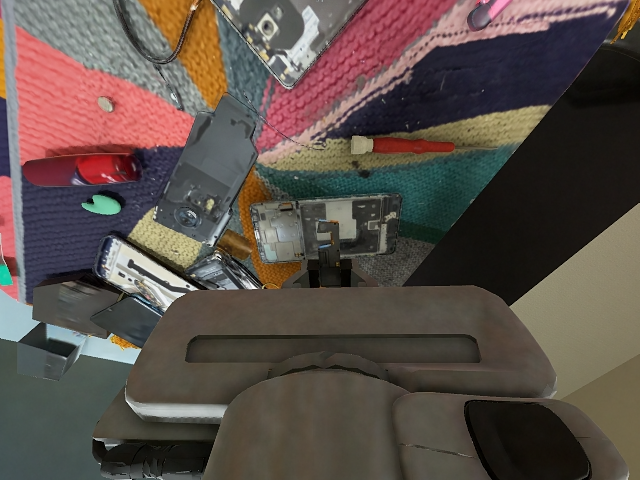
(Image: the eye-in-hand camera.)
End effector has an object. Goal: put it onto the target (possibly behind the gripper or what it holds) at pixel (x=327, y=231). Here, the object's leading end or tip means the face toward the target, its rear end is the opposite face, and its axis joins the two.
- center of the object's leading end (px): (329, 255)
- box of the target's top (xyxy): [247, 192, 404, 264]
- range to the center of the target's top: 26.4 cm
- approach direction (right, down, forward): [-0.03, -0.52, 0.85]
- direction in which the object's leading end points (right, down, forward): [0.03, -0.52, 0.86]
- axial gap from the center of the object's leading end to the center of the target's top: 63.0 mm
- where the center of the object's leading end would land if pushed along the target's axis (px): (325, 220)

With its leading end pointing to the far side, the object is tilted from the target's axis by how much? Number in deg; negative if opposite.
1

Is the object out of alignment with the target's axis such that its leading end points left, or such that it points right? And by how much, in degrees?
right, 3 deg

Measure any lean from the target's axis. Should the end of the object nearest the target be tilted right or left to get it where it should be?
left

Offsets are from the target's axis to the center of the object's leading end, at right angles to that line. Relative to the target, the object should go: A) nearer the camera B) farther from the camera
B
